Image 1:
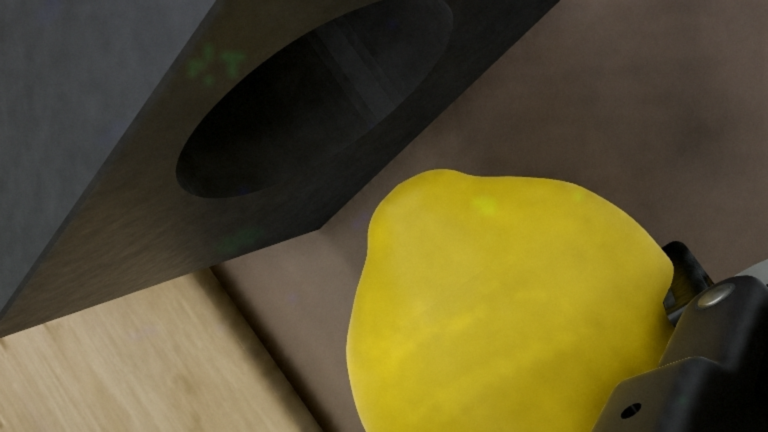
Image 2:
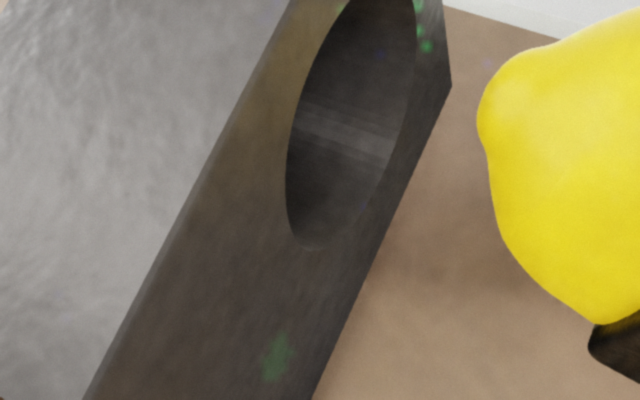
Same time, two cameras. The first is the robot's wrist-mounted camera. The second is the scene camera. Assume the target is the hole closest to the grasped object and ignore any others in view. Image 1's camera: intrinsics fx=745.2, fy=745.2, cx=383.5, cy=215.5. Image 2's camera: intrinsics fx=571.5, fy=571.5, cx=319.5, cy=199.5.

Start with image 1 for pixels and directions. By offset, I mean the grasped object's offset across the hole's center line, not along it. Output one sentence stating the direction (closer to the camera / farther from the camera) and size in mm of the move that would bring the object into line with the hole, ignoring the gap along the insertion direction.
Move it 16.9 mm farther from the camera.
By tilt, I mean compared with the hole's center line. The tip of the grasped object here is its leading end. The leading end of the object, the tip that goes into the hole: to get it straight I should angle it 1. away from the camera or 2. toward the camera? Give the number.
1
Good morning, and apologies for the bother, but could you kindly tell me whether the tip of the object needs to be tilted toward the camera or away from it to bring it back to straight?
Away
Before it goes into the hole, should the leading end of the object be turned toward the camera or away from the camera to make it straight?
away
